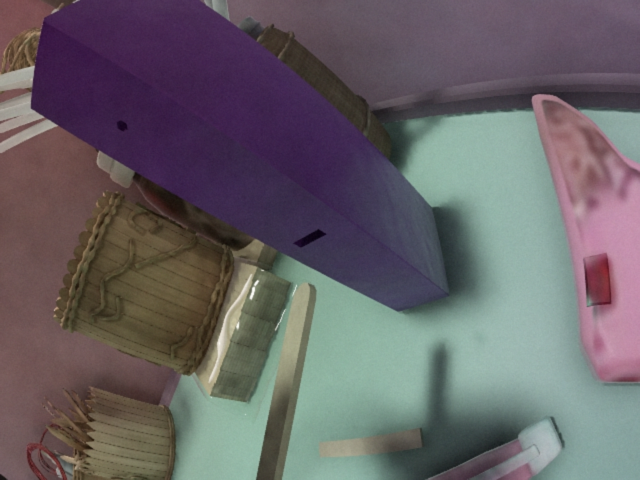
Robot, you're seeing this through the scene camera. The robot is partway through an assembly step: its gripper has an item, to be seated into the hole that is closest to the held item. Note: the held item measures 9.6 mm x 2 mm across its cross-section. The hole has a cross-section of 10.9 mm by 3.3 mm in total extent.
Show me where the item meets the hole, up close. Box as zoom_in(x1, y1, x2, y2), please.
zoom_in(170, 210, 410, 450)
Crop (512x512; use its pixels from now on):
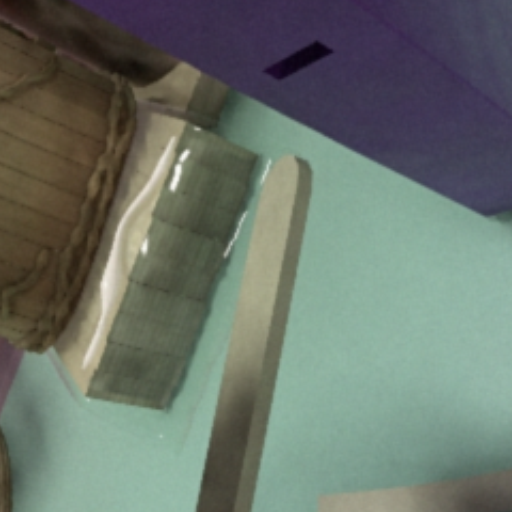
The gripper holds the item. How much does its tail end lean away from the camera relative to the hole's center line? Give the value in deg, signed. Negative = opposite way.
6
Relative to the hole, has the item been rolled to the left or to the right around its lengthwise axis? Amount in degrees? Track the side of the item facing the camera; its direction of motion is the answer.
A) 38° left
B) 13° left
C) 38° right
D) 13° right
B
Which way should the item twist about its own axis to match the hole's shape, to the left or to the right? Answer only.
Right
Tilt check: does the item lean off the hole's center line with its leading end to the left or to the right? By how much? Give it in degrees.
Right, 7°
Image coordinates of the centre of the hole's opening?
[297, 61]
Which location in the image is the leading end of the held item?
[291, 157]
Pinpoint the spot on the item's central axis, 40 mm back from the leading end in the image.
[227, 481]
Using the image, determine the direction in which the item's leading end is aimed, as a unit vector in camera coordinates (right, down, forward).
[0.17, -0.87, 0.47]
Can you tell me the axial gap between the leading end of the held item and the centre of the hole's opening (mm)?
14 mm
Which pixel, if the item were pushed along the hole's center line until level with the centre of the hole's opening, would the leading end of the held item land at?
[299, 61]
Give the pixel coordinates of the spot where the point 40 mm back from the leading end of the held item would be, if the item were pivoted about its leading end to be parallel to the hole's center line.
[269, 492]
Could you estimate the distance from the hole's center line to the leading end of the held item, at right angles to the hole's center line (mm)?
0 mm
